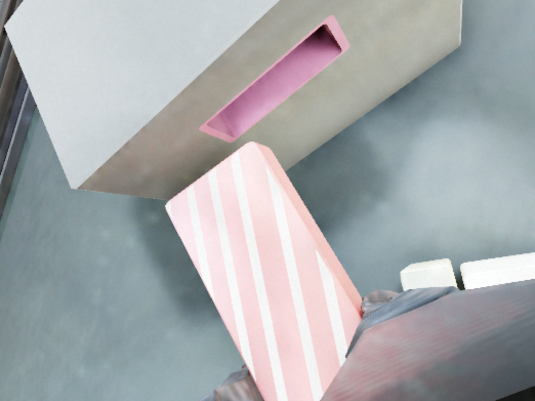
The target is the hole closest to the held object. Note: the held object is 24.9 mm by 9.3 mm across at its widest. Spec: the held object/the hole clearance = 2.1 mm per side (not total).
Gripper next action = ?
Swing the held object's back end 5 degrees nearer to the camera, pivoting on its leading end. Move the held object 20 mm to the right and 4 mm nearer to the camera. Then guide it straight in.
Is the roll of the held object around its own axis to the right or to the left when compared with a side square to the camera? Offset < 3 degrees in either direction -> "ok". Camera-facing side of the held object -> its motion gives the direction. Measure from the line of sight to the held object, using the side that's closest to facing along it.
Left
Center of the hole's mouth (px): [274, 88]
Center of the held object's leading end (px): [214, 174]
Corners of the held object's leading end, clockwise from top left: [162, 204], [252, 137], [268, 144], [183, 204]
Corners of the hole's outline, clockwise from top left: [205, 125], [325, 22], [342, 51], [235, 138]
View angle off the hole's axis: 62 degrees
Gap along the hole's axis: 8 mm
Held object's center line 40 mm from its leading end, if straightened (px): [311, 348]
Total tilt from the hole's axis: 5 degrees
